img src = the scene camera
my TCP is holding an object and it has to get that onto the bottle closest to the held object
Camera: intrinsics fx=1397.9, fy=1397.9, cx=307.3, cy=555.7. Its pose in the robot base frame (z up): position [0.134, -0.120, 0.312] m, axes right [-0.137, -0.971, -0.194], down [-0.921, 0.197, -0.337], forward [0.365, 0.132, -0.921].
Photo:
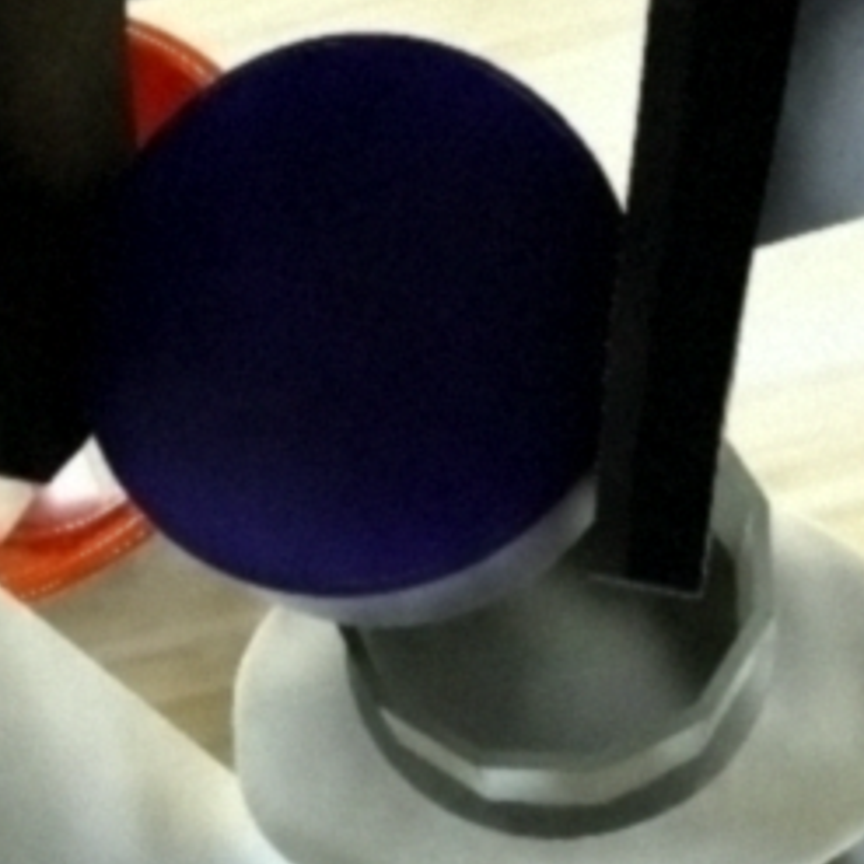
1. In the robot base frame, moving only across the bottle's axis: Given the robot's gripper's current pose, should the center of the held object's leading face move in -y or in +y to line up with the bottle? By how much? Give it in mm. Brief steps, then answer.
Move right ≈ 9.2 mm, along [0.02, -1.00, 0.00]
Move away from the camera ≈ -15.6 mm, along [1.00, 0.02, 0.00]
y: 9.2 × -1.0 + -15.6 × 0.02 = -9.5 mm
Answer: 9.5 mm -y

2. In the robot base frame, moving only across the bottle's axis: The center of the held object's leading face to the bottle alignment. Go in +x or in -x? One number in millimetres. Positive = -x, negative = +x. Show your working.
Move right ≈ 9.2 mm, along [0.02, -1.00, 0.00]
Move away from the camera ≈ -15.6 mm, along [1.00, 0.02, 0.00]
x: 9.2 × 0.02 + -15.6 × 1.0 = -15.4 mm
Answer: 15.4

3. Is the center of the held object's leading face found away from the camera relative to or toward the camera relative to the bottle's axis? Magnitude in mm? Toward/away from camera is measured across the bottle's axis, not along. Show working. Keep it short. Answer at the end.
Bottom at (385, 371), bottle at (543, 554)
Gap along the axis ≈ 7.7 mm
Pushed straight on, it lands at (398, 412)
Its miss has a component of 170.9 px away from the camera
Scale that way ≈ 10.96 px/mm
Offset = 170.9 / 10.96 = 15.6 mm
Answer: 15.6 mm away

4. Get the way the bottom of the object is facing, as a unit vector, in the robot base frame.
[0.19, -0.08, -0.98]

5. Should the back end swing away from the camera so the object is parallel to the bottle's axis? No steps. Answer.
Yes

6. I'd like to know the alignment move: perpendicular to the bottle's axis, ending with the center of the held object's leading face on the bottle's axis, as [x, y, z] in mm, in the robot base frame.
[-15.4, -9.5, 0.0]

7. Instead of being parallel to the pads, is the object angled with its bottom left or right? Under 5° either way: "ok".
ok

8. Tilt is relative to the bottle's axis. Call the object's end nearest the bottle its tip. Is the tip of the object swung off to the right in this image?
Yes.

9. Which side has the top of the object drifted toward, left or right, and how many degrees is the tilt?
Left, 5°

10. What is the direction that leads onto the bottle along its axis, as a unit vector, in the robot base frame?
[0.00, 0.00, -1.00]
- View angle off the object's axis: 19°
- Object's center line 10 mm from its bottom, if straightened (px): (366, 310)
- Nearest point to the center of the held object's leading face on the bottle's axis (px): (539, 520)
